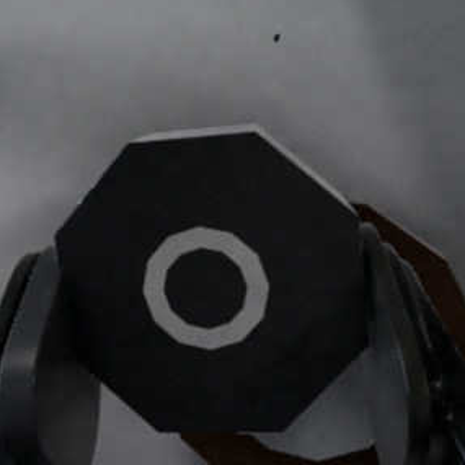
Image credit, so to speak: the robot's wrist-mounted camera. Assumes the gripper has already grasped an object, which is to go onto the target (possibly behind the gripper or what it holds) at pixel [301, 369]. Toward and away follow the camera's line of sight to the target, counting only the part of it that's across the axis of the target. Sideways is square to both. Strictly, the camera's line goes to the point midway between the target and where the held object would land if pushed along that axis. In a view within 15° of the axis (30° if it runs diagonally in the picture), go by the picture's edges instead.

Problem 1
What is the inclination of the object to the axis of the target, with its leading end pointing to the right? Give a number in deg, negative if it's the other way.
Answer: -9
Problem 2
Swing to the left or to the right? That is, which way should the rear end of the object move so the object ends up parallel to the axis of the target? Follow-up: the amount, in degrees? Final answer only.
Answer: 9° left
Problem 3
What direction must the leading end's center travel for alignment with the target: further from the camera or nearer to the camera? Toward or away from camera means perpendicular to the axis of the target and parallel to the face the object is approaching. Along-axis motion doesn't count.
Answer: further
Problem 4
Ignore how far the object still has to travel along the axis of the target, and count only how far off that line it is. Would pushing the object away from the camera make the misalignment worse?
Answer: No
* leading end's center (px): (214, 250)
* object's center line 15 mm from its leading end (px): (210, 268)
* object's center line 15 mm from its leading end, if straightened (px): (200, 265)
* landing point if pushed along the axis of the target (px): (221, 244)
